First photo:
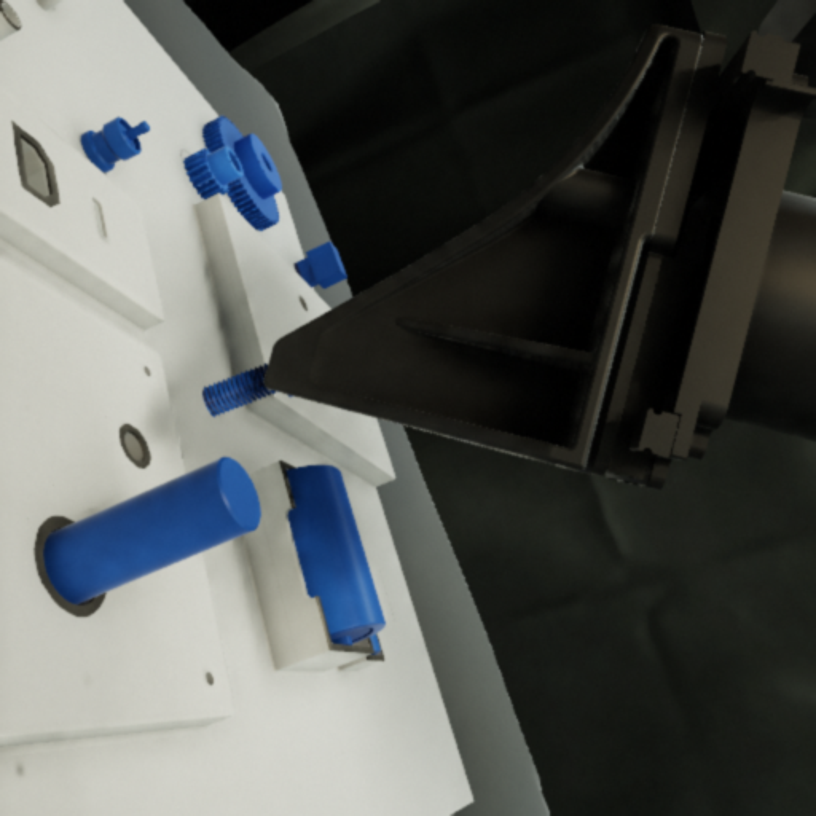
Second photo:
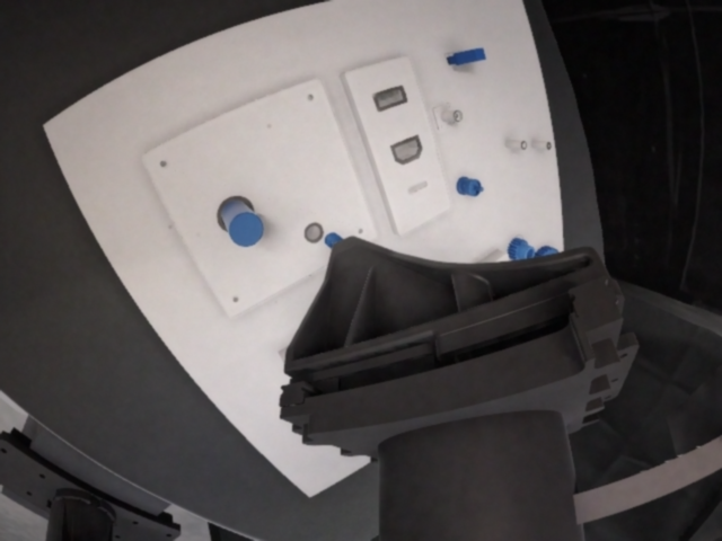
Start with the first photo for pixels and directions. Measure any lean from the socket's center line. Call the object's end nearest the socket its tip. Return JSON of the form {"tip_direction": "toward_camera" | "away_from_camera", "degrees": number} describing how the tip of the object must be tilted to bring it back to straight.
{"tip_direction": "away_from_camera", "degrees": 8}
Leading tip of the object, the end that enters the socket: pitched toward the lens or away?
Toward the lens
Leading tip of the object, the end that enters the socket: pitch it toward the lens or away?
Away
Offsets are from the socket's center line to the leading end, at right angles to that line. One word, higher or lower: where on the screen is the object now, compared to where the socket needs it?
higher
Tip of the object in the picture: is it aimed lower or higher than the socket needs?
higher
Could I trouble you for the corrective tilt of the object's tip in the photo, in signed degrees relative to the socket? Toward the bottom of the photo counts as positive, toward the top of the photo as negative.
+3°
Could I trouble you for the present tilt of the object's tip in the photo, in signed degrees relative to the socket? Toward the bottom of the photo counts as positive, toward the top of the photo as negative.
-3°
